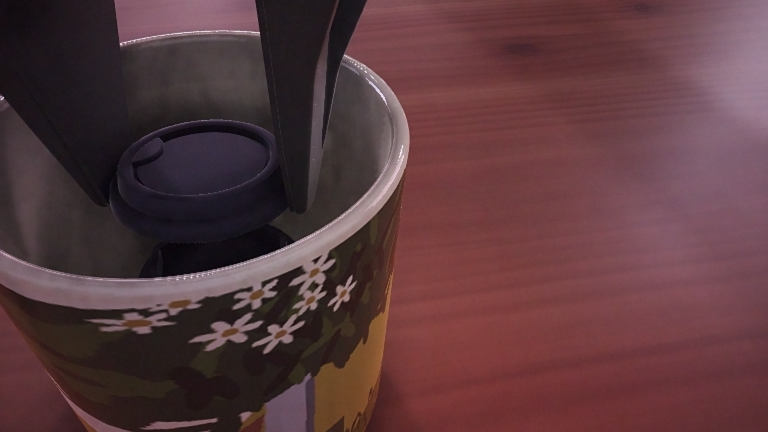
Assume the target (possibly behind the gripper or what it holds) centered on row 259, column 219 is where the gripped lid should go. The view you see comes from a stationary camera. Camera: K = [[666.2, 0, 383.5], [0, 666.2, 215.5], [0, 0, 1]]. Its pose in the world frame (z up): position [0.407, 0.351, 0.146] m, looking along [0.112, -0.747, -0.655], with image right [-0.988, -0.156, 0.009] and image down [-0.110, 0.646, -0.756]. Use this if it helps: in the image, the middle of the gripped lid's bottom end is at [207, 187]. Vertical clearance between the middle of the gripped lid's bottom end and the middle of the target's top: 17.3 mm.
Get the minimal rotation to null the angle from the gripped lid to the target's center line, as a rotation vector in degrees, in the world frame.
[-5, -1, 0]

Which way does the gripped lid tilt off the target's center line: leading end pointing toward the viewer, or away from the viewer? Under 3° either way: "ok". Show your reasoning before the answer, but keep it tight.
If it were straight, the gripped lid would be seen about 53° from end-on
It's seen about 58° from end-on
Its top leans 58 - 53 = 5° away from the viewer, so its leading end points toward the viewer
=> Toward

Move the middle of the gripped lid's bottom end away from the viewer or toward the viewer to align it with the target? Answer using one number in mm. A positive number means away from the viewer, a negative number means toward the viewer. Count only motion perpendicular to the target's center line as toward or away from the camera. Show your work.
Leading end at [207, 187], target at [219, 259]
Gap along the axis ≈ 17.3 mm
Pushed straight on, it lands at [220, 251]
Its miss has a component of 8.2 px away from the viewer
Scale that way ≈ 3.2 px/mm
Offset = 8.2 / 3.2 = 2.6 mm
=> -2.6

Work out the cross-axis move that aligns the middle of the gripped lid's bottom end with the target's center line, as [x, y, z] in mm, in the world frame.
[-0.7, 2.5, 0.0]

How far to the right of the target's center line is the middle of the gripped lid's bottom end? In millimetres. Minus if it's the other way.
0.5

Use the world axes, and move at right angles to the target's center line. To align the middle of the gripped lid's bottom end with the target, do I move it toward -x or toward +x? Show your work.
Move to the right ≈ -0.5 mm, along [-0.89, -0.46, 0.00]
Move away from the viewer ≈ -2.6 mm, along [0.46, -0.89, 0.00]
x: -0.5 × -0.89 + -2.6 × 0.46 = -0.8 mm
=> -x

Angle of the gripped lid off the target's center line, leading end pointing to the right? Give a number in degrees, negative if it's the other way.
-2

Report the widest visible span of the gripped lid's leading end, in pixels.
190

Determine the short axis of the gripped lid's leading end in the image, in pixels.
98

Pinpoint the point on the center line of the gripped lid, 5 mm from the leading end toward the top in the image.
[203, 166]

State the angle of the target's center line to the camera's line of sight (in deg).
47

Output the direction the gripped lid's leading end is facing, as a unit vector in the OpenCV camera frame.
[-0.01, 0.81, 0.58]

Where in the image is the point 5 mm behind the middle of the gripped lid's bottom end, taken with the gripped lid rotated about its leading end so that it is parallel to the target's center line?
[203, 167]
